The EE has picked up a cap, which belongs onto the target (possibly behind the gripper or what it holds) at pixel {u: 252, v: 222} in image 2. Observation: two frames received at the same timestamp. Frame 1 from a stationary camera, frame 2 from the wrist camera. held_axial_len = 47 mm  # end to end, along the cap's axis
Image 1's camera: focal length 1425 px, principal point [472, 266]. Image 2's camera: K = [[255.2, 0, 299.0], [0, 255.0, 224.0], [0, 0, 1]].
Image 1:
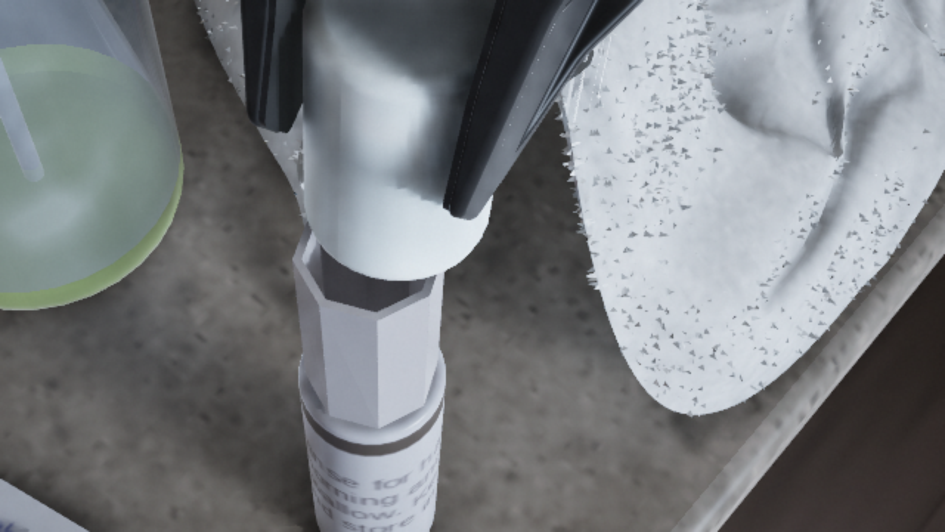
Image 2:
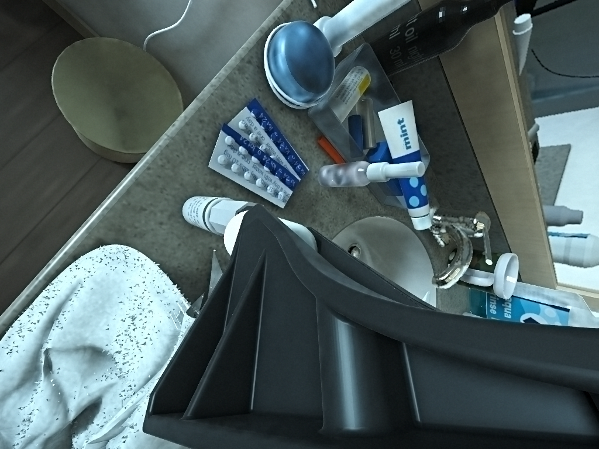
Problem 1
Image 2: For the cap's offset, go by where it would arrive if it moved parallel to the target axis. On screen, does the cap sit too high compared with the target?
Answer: No

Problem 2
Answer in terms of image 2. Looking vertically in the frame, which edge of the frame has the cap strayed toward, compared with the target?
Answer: The bottom edge

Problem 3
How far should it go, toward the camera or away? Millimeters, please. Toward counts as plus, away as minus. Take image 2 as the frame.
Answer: -2 mm

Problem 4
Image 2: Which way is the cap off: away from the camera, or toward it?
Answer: toward

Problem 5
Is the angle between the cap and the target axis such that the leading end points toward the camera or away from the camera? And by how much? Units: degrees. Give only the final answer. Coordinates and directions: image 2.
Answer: 1° away
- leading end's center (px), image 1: [396, 209]
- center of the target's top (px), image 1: [369, 253]
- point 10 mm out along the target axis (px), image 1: [368, 220]
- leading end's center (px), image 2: [248, 235]
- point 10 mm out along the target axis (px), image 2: [260, 224]
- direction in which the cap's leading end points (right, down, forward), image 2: [-0.56, -0.18, 0.81]
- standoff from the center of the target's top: 0.003 m
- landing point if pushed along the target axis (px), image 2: [246, 235]
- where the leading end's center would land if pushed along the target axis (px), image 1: [396, 217]
